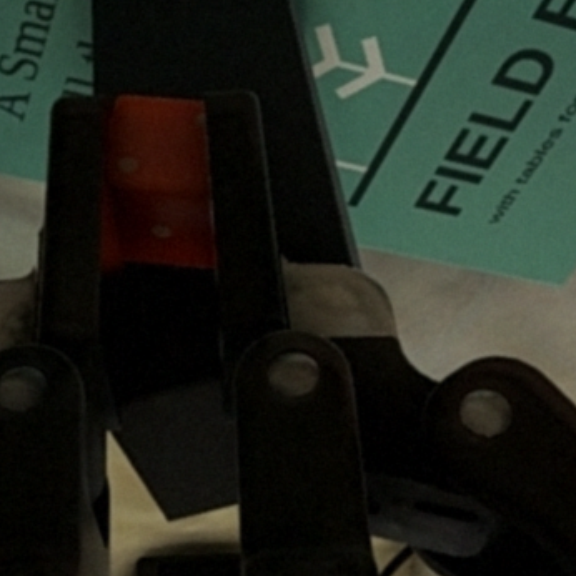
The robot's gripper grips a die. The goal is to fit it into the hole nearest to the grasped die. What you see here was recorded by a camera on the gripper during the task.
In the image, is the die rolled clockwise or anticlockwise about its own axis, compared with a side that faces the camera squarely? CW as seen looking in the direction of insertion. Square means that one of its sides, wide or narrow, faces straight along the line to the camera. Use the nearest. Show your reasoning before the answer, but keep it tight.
Across its leading end, its midline runs from [119, 215] to [234, 225]
Square to the camera, that would run from [118, 227] to [234, 213]
So it's rolled about 15° clockwise
So: clockwise
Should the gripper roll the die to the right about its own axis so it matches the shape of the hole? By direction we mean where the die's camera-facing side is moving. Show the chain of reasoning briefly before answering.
Across its leading end, its midline runs from [119, 215] to [234, 225]
Matched to the hole, that would run from [118, 227] to [234, 213]
So it's rolled about 15° to the left
So: yes
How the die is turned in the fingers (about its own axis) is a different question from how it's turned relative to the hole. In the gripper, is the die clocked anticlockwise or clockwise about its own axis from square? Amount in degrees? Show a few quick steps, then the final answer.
Across its leading end, its midline runs from [119, 215] to [234, 225]
Square in the fingers, that would run from [118, 224] to [234, 217]
So it's rolled about 11° clockwise
So: clockwise, 11°
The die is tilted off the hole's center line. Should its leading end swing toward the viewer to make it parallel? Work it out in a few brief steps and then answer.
Leading end at [176, 220]
10 mm back along its center line: [170, 173]
If it were straight, that would be at [152, 168]
The difference has a component of 10.1 px toward the viewer
At about 4.81 px/mm, that's 10.1 / 4.81 = 2.1 mm
Its tail end leans asin(2.1 / 10) = 12° that way, so its leading end points away from the viewer
So: yes
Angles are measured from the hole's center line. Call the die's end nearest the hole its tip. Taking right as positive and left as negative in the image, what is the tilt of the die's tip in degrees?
-11°
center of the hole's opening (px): [201, 270]
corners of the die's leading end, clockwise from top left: [129, 171], [242, 180], [226, 273], [107, 262]
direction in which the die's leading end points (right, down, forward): [0.01, 0.58, 0.81]
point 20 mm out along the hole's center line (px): [155, 170]
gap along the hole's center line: 10.4 mm
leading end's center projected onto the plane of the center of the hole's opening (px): [199, 270]
